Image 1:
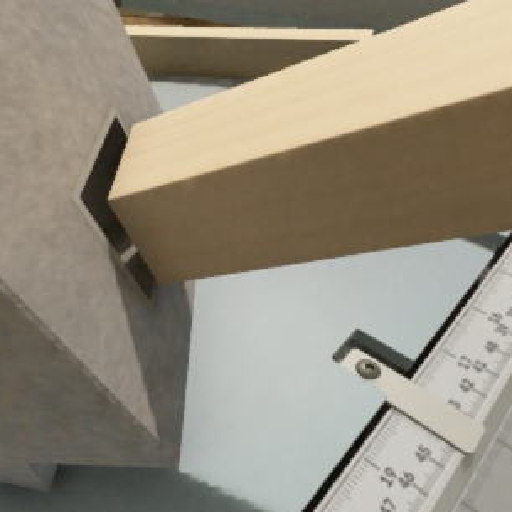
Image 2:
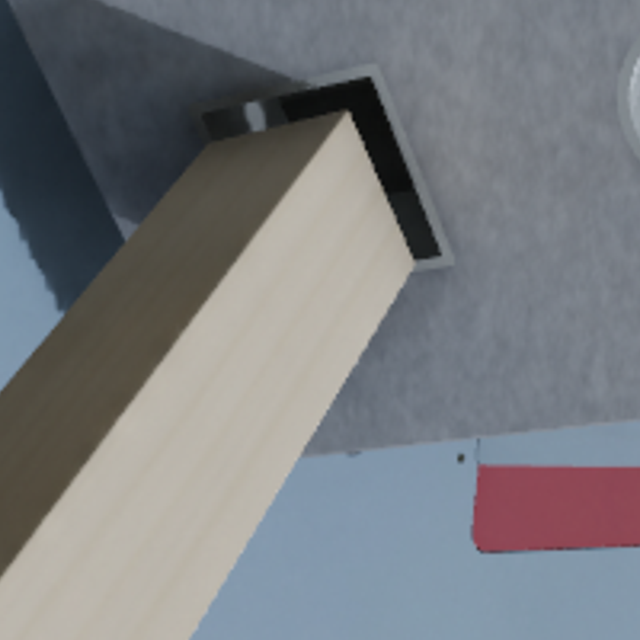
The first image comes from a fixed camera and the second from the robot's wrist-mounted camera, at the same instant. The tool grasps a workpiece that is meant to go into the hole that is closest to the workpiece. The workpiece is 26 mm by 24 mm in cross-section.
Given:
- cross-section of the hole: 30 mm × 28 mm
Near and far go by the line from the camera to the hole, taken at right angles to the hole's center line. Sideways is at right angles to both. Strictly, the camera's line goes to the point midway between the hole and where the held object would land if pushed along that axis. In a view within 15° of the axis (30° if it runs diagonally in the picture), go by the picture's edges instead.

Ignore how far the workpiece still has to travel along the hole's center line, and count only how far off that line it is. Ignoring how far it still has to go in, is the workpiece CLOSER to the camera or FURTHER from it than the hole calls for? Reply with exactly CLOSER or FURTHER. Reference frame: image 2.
FURTHER
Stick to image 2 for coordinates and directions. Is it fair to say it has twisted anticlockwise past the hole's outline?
Yes
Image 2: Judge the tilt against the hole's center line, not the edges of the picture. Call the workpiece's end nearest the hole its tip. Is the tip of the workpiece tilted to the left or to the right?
The tip is tilted to the right.
